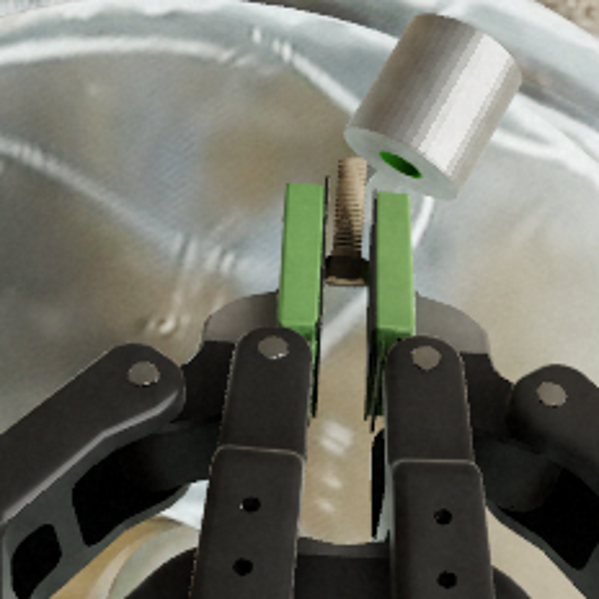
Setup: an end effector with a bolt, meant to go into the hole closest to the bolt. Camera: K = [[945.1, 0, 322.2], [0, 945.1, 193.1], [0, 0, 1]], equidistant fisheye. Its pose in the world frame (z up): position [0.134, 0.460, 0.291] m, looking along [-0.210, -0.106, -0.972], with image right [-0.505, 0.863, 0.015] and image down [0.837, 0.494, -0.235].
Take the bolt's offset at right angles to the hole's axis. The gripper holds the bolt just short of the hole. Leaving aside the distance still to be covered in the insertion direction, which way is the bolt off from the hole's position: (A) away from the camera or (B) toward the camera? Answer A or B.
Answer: A

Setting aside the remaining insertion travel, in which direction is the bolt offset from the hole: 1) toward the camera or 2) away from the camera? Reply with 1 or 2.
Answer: 2

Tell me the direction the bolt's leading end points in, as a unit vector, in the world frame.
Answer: [-0.90, -0.43, -0.01]

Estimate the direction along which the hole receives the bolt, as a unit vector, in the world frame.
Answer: [-1.00, 0.00, 0.00]

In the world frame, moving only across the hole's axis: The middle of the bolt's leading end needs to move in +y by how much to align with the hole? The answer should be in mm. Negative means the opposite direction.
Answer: 8.8

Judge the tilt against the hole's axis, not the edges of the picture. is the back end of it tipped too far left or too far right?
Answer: right

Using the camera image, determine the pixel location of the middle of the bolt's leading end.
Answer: (353, 160)

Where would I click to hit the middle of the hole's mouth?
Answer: (400, 164)

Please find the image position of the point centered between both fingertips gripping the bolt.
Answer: (348, 231)

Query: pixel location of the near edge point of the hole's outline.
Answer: (404, 159)

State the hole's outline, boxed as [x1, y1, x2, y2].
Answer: [381, 152, 419, 177]

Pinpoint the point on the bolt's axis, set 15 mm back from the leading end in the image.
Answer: (348, 233)

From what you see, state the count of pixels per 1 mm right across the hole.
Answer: 5.1

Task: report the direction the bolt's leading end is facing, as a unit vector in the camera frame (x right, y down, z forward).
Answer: [0.08, -0.97, 0.24]

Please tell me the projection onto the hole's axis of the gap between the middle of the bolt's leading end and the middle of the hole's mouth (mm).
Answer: 2.9 mm

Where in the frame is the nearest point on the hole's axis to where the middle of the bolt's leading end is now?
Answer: (393, 177)

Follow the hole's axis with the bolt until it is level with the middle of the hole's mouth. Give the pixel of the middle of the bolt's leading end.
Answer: (360, 147)
